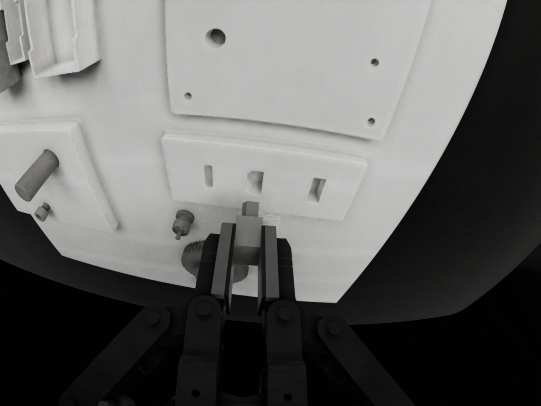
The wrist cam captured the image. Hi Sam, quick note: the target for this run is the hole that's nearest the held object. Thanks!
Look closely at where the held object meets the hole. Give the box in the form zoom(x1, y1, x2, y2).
zoom(170, 130, 330, 290)
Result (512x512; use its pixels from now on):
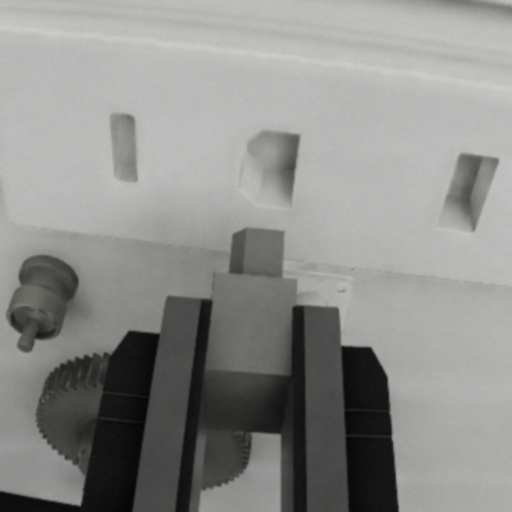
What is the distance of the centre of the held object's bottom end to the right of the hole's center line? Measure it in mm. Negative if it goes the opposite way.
+0.3
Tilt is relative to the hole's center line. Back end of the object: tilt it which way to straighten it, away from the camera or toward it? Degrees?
Toward the camera, 7.1°
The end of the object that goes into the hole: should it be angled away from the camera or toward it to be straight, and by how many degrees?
Away from the camera, 7.1°
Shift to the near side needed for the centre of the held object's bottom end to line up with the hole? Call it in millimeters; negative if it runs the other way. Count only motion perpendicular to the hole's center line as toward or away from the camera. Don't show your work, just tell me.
-1.8
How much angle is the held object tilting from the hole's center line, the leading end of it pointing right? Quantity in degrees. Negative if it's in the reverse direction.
-3.9
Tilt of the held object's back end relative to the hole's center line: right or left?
Right
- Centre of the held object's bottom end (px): [255, 258]
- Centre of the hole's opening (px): [268, 170]
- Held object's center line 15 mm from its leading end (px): [249, 339]
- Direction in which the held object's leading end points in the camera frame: [0.02, -0.80, 0.59]
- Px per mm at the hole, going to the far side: 4.0
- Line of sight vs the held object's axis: 55.5°
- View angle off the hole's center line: 42.1°
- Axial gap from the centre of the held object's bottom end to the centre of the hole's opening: 23.5 mm
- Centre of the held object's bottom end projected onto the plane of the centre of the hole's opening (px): [271, 163]
